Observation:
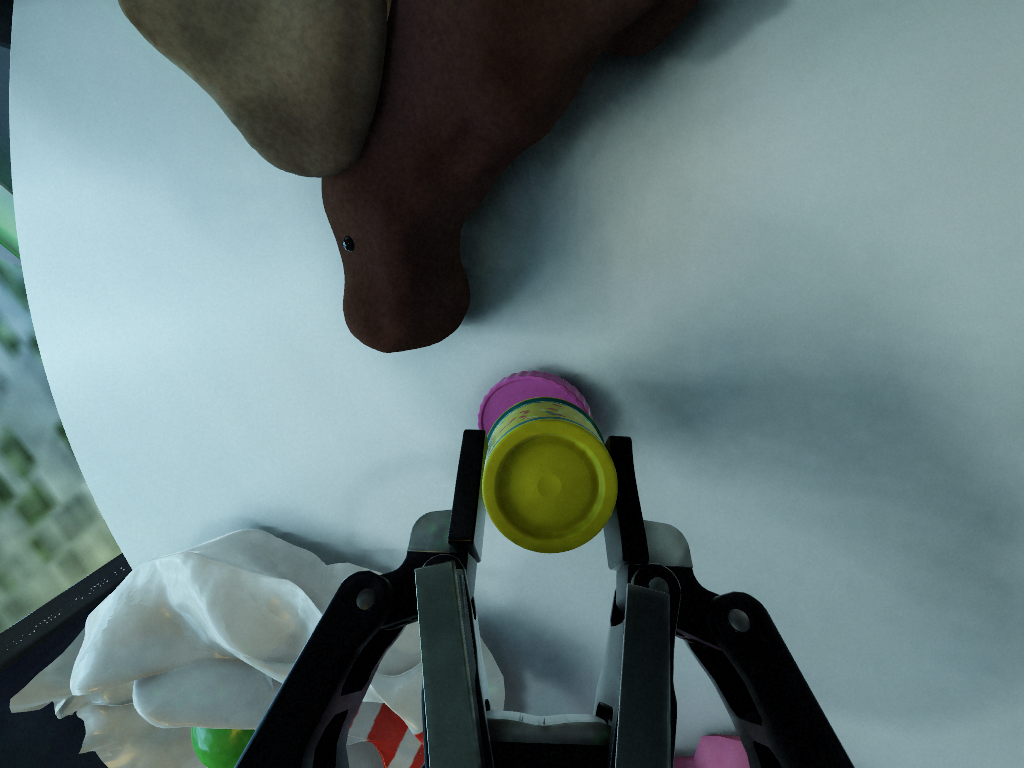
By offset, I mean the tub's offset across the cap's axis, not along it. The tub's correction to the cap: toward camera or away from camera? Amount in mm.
Away from camera, 5.0 mm.

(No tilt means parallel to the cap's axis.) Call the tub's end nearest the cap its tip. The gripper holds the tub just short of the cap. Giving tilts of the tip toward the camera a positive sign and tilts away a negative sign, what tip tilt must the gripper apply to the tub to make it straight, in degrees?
+27°

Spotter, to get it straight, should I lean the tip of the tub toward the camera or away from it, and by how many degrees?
Toward the camera, 27°

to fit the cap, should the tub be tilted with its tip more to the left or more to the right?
right

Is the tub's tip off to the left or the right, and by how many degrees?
The left, 4°

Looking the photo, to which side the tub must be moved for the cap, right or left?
Left
